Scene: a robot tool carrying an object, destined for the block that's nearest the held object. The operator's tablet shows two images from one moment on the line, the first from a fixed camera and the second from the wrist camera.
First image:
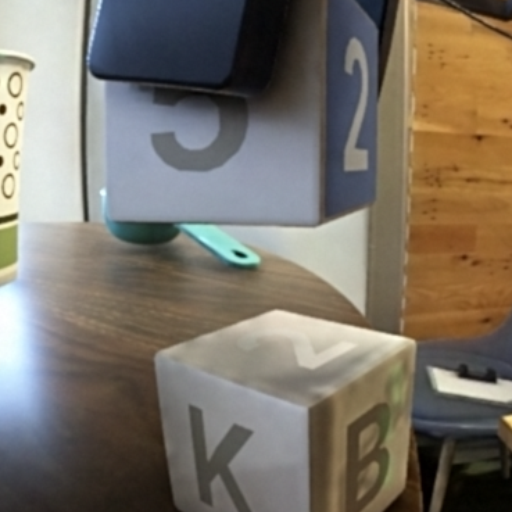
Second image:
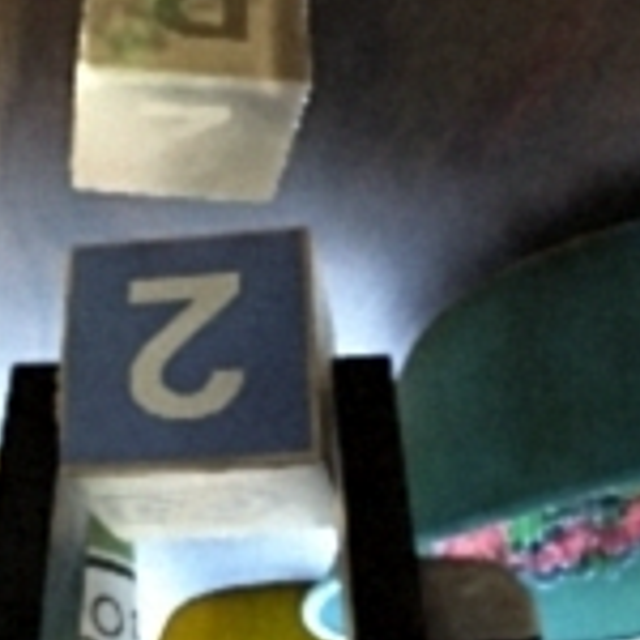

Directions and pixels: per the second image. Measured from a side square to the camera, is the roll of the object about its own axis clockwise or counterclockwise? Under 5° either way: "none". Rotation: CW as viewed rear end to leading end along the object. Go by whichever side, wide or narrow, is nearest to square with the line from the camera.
counterclockwise
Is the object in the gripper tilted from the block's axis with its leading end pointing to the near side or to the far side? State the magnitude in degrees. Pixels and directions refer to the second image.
near side, 1°
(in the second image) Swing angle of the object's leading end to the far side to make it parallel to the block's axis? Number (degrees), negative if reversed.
1
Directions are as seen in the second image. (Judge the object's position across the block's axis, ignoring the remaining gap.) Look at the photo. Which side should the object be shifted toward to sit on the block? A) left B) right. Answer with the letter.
A
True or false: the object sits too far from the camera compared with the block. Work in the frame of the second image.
True
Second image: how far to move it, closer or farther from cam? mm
closer, 3.7 mm
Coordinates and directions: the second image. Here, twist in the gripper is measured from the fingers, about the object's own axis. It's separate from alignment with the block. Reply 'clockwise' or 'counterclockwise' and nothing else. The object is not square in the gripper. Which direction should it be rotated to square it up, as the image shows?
clockwise
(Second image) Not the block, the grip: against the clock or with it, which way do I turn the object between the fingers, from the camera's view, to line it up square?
with
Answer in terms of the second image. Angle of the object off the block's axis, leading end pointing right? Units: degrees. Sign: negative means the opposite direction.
0
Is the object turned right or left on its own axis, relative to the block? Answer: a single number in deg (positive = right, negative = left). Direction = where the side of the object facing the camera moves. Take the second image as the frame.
-18
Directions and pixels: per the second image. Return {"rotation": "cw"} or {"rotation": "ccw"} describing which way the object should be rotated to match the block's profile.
{"rotation": "cw"}
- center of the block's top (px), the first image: (288, 345)
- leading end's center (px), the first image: (252, 212)
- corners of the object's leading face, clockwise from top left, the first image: (103, 224), (211, 203), (377, 206), (322, 229)
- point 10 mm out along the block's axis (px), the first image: (287, 281)
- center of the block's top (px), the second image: (183, 142)
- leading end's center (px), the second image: (208, 287)
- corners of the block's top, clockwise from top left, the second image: (78, 65), (313, 85), (273, 205), (69, 191)
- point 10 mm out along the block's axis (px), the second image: (182, 205)
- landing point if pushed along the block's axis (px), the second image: (207, 157)
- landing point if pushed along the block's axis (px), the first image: (255, 347)
